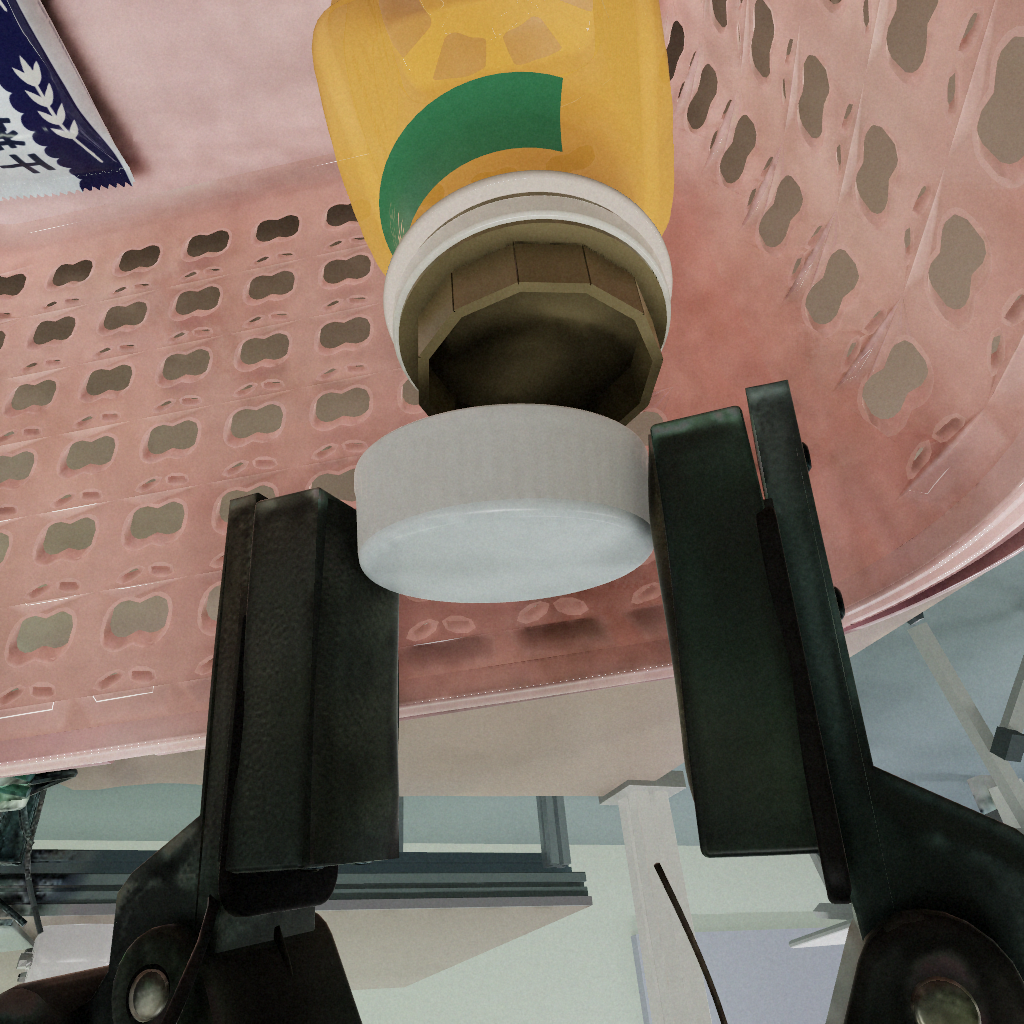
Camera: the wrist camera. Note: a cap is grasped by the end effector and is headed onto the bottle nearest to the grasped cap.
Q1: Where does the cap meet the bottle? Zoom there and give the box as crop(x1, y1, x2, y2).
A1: crop(270, 200, 870, 800)
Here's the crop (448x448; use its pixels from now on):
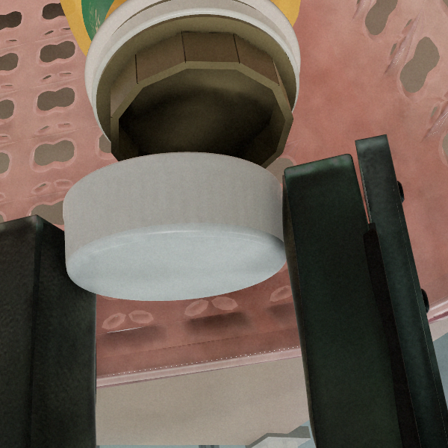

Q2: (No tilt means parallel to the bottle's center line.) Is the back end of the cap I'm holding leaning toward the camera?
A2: No.

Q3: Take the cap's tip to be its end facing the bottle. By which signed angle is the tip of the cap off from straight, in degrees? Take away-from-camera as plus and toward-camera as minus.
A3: -14.4°

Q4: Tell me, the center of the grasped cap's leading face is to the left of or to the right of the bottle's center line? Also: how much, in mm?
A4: Left, 6 mm

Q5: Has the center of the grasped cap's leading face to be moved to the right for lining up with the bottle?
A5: Yes

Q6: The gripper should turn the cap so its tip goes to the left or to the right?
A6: So the tip goes to the left.

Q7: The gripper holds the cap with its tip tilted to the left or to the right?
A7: The tip is tilted to the right.

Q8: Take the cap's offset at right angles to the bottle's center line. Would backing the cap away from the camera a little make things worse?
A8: Yes

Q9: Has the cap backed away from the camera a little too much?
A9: Yes

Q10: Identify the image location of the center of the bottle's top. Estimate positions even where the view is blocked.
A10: (201, 136)

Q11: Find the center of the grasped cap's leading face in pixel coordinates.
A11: (173, 205)

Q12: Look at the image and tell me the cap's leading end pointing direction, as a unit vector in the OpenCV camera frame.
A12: [-0.07, -0.93, 0.37]

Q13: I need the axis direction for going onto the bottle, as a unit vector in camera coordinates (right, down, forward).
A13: [-0.08, -0.81, 0.59]

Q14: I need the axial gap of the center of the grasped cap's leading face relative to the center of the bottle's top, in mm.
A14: 10 mm

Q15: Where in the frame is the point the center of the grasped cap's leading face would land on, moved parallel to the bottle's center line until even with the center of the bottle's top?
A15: (169, 164)

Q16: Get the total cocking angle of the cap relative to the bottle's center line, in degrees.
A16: 14.5 deg
